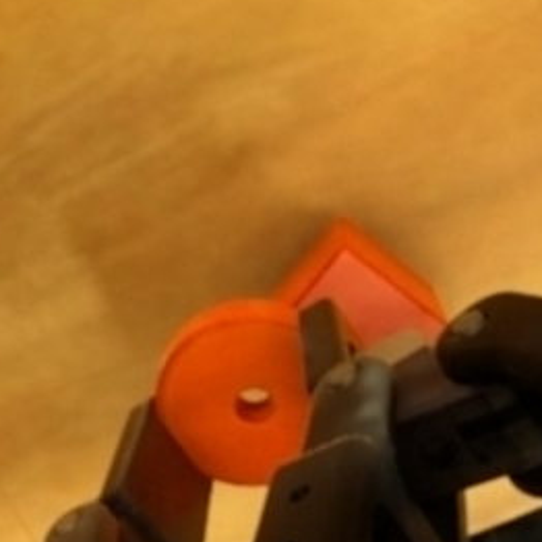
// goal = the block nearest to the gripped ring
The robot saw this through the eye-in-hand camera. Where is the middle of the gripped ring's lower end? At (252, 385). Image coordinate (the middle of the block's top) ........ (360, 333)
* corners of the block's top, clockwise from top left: (344, 243), (453, 329), (374, 416), (265, 336)
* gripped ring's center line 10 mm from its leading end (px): (251, 407)
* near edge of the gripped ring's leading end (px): (253, 298)
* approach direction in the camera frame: [0.10, -0.17, 0.98]
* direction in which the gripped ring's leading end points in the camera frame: [0.03, -0.18, 0.98]
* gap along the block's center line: 26 mm
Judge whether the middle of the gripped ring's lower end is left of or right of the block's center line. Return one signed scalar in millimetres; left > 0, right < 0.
23
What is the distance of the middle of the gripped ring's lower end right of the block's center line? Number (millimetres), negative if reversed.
-23
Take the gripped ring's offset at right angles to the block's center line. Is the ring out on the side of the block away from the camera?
Yes
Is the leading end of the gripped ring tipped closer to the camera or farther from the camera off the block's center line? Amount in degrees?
0.8° closer
